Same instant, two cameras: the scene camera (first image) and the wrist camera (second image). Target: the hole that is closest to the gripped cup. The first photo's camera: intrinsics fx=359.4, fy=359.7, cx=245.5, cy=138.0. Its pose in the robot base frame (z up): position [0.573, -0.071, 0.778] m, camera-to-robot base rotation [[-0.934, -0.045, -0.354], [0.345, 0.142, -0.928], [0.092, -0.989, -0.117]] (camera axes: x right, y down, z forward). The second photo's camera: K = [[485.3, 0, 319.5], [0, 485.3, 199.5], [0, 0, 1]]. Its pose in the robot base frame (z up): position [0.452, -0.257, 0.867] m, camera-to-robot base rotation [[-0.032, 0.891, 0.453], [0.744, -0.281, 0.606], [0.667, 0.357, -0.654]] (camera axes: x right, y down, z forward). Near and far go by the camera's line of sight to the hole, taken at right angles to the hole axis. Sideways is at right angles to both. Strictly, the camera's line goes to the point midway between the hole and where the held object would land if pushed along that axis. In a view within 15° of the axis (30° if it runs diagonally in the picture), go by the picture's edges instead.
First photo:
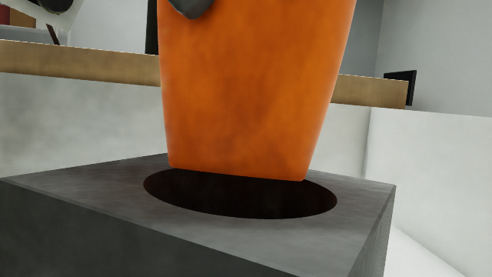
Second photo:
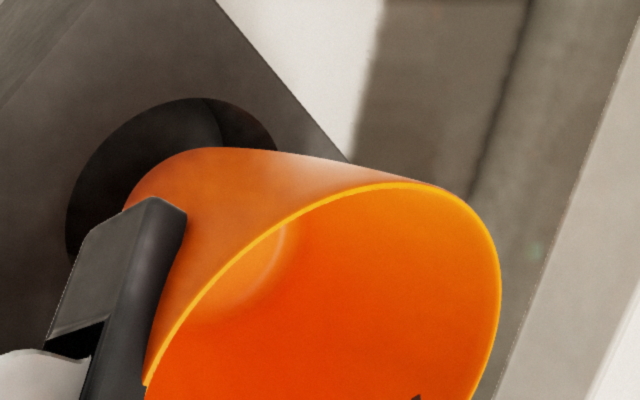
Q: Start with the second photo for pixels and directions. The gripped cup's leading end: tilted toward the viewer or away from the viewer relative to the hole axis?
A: away

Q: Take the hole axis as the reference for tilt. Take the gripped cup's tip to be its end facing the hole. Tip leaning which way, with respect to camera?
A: Away from the camera.

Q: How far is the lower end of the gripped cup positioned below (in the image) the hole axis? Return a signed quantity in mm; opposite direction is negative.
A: 0

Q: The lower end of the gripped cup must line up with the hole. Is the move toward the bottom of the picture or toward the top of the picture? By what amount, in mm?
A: 0 mm

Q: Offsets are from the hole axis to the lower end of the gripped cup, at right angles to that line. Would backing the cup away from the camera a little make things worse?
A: Yes

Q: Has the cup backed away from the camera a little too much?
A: Yes
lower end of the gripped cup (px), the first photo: (236, 173)
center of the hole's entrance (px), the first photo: (240, 186)
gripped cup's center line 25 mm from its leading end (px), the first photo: (243, 108)
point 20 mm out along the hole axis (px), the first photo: (245, 134)
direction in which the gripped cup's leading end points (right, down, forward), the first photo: [-0.10, 0.99, -0.08]
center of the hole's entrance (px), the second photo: (191, 214)
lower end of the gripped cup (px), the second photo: (204, 226)
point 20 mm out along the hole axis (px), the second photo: (226, 240)
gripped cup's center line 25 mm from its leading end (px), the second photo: (236, 261)
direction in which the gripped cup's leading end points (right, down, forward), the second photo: [-0.52, -0.33, 0.79]
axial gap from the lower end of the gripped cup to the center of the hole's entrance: 5 mm
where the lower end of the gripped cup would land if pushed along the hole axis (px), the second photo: (196, 220)
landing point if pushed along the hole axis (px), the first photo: (235, 187)

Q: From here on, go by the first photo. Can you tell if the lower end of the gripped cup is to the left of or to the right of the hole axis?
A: left

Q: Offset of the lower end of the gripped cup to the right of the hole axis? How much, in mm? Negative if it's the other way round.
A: -2

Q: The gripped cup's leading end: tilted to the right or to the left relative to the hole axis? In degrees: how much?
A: 0.8° left

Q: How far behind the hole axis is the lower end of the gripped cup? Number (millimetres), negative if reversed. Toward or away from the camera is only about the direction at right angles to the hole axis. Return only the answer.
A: -2

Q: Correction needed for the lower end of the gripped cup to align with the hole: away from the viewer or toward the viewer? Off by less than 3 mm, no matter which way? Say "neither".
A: neither
